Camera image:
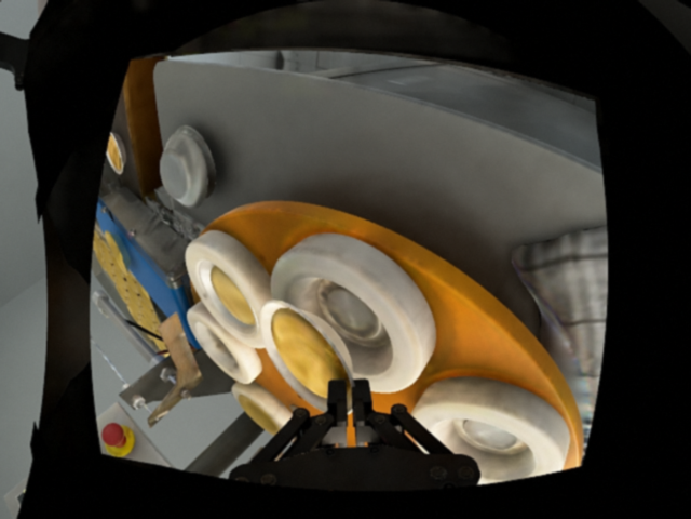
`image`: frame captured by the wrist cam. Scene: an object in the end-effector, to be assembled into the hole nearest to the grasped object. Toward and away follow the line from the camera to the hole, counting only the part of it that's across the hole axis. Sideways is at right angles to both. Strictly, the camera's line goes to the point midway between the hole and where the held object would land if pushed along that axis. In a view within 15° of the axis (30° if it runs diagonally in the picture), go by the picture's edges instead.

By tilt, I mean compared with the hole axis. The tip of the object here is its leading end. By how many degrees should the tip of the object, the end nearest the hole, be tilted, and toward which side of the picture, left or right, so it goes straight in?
8° to the left
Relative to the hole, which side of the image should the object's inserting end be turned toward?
Left
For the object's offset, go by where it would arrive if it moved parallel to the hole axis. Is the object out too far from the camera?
Yes
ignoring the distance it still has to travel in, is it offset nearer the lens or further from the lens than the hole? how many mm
further from the lens, 7 mm
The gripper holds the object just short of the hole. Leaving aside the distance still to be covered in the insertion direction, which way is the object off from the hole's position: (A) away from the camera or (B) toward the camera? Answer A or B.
A
